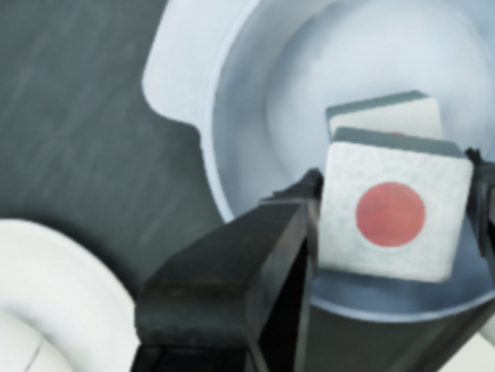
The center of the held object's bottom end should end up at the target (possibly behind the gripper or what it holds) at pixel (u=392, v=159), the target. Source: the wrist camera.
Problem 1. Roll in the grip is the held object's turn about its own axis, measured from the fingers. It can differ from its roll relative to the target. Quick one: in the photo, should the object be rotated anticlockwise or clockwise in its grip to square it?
It should be rotated anticlockwise in its grip.
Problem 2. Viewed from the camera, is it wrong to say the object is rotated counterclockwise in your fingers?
Yes
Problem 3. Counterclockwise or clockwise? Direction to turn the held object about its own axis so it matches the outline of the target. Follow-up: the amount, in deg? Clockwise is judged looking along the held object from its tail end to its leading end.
Counterclockwise, 18°
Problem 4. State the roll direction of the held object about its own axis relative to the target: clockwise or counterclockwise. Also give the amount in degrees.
Clockwise, 18°
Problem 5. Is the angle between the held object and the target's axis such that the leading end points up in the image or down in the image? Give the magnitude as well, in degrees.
0°
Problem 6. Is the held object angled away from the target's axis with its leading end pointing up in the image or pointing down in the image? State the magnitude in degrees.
0°
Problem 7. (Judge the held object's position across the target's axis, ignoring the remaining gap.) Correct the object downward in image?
No
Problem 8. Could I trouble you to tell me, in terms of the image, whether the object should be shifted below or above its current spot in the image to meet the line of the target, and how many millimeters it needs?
Above, 5.4 mm
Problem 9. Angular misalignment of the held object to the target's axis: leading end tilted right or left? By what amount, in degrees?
Right, 9°
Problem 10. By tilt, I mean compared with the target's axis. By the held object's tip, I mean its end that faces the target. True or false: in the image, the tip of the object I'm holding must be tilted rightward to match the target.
False
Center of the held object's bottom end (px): (388, 191)
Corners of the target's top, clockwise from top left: (327, 117), (437, 95), (451, 197), (348, 221)
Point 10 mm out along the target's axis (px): (399, 167)
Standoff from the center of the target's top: 16.9 mm
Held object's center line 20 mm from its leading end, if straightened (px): (403, 213)
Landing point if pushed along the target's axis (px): (378, 175)
